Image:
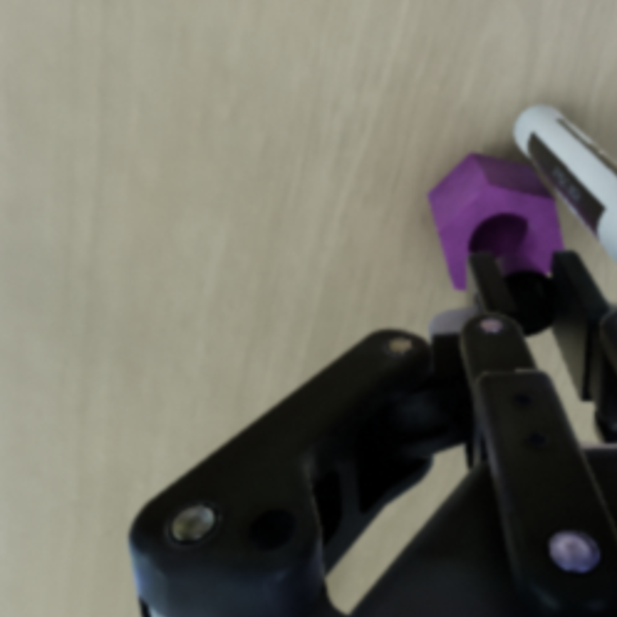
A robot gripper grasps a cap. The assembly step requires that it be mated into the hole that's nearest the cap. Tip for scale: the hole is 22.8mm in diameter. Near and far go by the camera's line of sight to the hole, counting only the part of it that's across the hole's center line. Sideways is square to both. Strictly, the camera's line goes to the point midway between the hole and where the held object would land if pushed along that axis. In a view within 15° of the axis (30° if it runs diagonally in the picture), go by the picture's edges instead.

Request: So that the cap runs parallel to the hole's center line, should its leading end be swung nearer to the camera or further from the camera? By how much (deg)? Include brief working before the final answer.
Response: If it were straight, the cap would be seen about 33° from end-on
It's seen about 20° from end-on
Its tail end leans 33 - 20 = 13° nearer to the camera, so its leading end points further from the camera
So: Nearer, 13°
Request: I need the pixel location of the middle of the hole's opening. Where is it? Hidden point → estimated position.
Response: [503, 245]
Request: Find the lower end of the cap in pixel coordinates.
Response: [512, 276]
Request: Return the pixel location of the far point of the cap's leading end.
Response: [523, 299]
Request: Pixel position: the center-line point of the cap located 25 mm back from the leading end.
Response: [526, 307]
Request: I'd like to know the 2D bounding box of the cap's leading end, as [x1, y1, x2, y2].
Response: [486, 251, 538, 301]
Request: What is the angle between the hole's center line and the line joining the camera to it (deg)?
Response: 30°
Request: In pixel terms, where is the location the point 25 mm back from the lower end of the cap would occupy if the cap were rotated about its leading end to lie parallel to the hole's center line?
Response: [535, 324]
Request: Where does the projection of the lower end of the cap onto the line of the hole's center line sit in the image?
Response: [517, 273]
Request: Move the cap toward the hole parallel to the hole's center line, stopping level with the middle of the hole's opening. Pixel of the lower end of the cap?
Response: [499, 248]
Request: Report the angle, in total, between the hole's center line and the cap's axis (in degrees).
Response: 13°
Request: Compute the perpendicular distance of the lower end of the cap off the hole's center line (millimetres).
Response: 1.7 mm
